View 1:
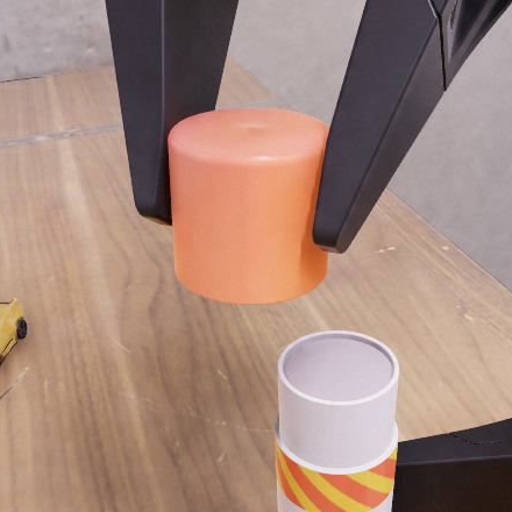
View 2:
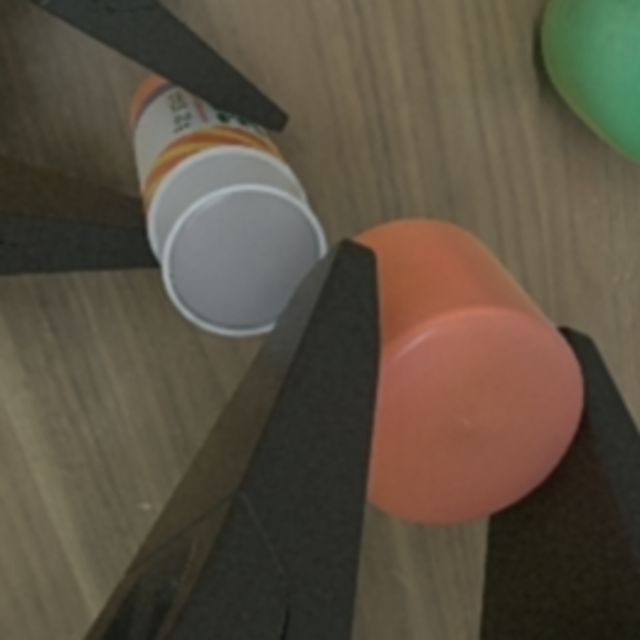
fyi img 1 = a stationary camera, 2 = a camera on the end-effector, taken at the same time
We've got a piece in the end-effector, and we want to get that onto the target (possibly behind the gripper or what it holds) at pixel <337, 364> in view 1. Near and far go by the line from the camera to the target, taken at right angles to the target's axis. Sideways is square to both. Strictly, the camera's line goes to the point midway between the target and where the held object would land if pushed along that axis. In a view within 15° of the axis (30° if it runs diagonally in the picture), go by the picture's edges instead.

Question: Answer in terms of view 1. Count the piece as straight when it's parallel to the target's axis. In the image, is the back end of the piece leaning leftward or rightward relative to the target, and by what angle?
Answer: Rightward, 3.0°
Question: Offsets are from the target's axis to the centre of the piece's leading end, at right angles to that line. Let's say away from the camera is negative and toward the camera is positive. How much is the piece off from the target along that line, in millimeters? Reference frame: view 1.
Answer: +3.7 mm
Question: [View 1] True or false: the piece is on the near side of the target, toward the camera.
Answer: True
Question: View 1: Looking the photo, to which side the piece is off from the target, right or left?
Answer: Left
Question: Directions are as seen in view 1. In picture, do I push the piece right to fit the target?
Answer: Yes
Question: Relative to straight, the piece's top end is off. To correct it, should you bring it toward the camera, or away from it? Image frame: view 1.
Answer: toward
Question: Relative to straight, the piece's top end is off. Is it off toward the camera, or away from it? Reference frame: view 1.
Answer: away
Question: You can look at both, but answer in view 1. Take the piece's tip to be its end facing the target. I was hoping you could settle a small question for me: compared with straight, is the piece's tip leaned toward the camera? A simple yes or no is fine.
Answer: Yes
